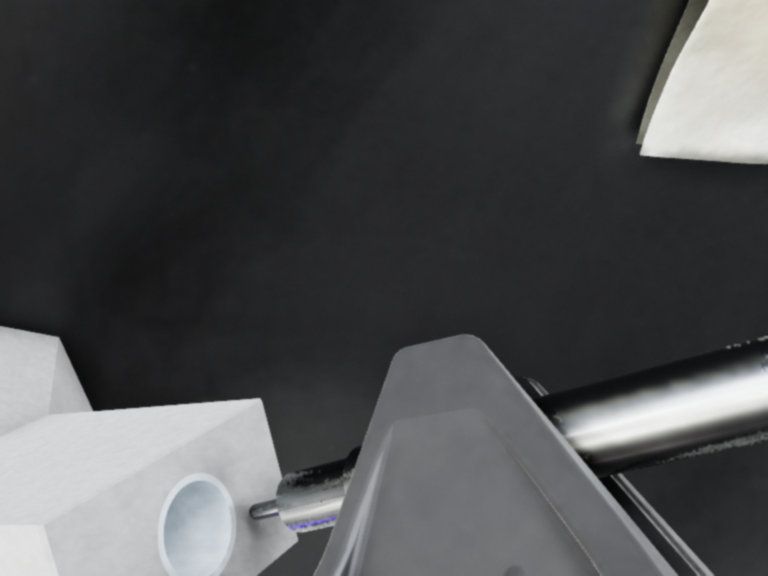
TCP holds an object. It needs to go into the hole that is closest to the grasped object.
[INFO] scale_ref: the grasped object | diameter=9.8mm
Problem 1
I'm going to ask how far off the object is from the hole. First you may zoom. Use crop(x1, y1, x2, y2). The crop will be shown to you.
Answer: crop(120, 286, 410, 576)
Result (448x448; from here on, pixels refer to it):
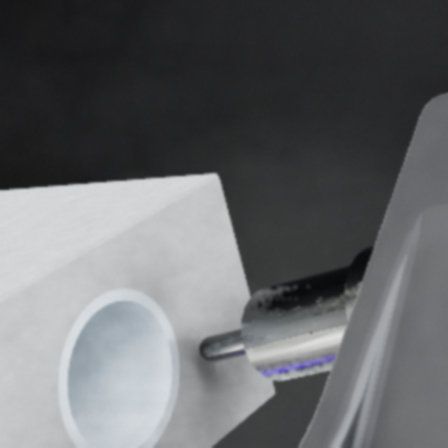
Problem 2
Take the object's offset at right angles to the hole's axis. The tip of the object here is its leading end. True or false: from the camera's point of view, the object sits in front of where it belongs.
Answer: False
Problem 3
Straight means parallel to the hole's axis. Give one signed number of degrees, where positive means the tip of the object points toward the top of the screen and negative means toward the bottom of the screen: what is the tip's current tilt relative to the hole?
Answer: -9
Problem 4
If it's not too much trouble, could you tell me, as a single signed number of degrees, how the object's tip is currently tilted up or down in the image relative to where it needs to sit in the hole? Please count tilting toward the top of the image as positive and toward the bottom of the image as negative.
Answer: -9°
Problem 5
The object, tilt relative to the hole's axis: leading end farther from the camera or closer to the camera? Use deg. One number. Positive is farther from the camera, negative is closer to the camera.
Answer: +8
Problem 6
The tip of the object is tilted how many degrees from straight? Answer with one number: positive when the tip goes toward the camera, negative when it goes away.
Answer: -8°
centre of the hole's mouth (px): (122,376)
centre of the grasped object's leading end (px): (203,350)
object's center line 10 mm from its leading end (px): (281,332)
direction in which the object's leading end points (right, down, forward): [-0.76, 0.31, 0.58]
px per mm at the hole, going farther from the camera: 8.3
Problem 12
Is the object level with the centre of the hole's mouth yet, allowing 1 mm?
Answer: yes
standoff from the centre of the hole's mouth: 1 mm
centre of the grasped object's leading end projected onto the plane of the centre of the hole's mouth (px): (196,350)
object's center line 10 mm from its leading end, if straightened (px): (292,351)
